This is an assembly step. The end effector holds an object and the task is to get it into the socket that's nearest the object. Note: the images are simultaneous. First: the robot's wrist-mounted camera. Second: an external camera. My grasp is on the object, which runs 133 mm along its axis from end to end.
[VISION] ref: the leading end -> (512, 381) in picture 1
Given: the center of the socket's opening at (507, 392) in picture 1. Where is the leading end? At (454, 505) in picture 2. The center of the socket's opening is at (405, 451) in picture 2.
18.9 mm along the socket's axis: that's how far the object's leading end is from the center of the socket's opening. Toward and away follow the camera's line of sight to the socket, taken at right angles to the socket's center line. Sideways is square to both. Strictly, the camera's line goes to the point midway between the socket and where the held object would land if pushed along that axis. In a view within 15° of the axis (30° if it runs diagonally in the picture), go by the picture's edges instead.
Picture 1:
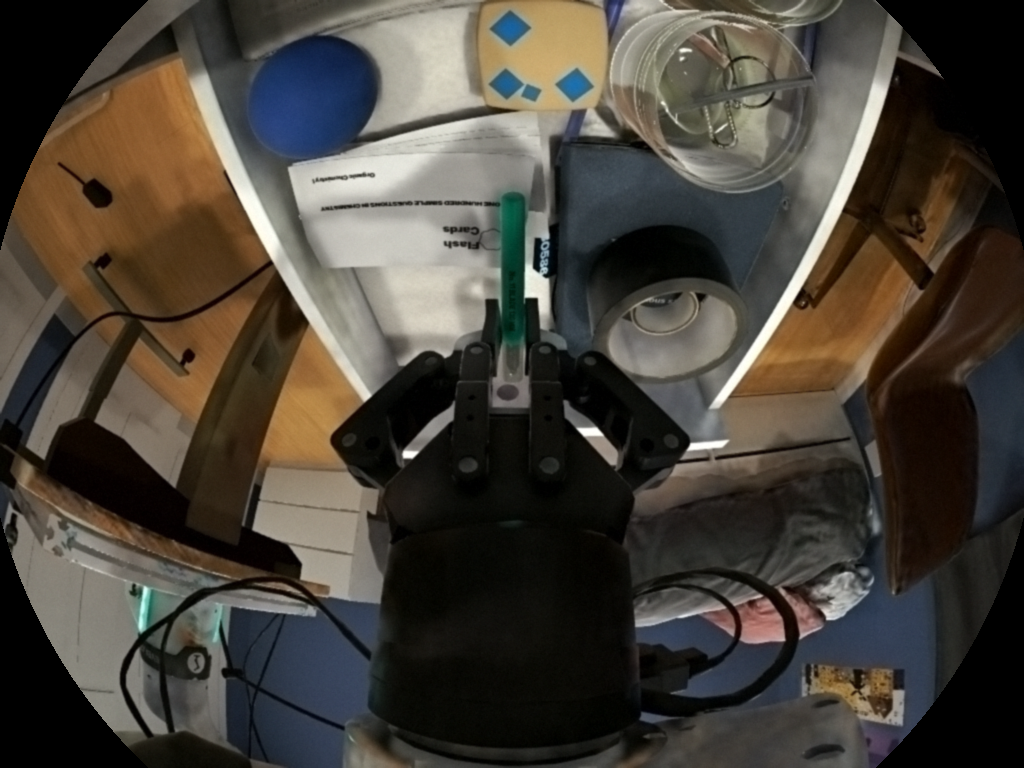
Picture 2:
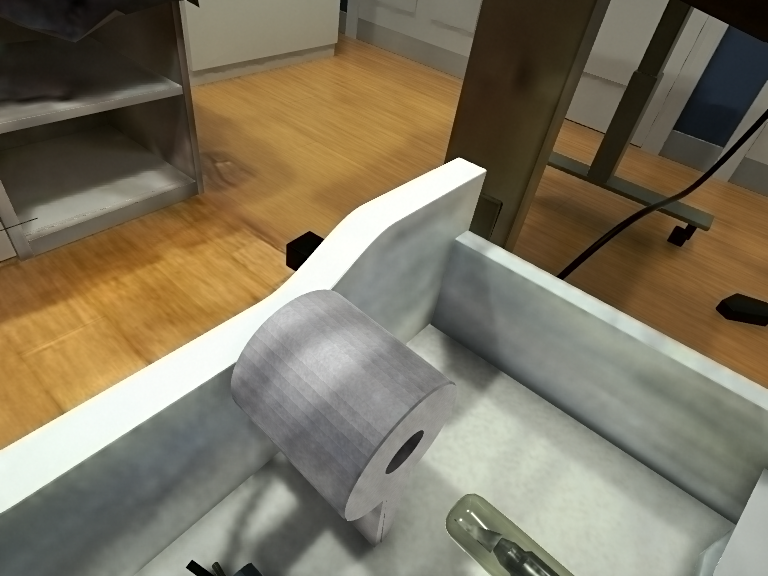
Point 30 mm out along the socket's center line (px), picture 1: (507, 366)
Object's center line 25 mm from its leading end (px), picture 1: (513, 358)
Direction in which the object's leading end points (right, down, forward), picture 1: [0.00, 0.55, 0.84]
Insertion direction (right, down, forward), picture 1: [0.01, 0.56, 0.83]
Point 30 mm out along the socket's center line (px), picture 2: (495, 533)
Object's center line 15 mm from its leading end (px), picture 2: (505, 551)
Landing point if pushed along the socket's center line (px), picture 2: (398, 453)
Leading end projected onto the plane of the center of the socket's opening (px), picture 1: (512, 396)

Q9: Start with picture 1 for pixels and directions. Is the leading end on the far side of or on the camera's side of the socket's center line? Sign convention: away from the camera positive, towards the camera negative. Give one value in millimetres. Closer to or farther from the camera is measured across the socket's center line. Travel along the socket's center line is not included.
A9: -3

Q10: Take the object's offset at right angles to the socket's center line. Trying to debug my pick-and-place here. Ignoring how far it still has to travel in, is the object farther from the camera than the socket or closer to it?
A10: Closer

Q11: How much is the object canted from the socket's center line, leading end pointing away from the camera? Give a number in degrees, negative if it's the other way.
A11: 1

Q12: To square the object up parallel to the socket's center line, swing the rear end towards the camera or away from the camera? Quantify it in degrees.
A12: 1 degree away

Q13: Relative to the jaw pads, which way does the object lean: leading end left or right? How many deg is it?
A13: 0 degrees

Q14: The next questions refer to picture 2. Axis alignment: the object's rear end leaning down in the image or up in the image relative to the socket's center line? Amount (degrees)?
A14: 0 degrees

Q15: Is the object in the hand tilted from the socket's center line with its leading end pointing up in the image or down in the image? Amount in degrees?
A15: 0 degrees
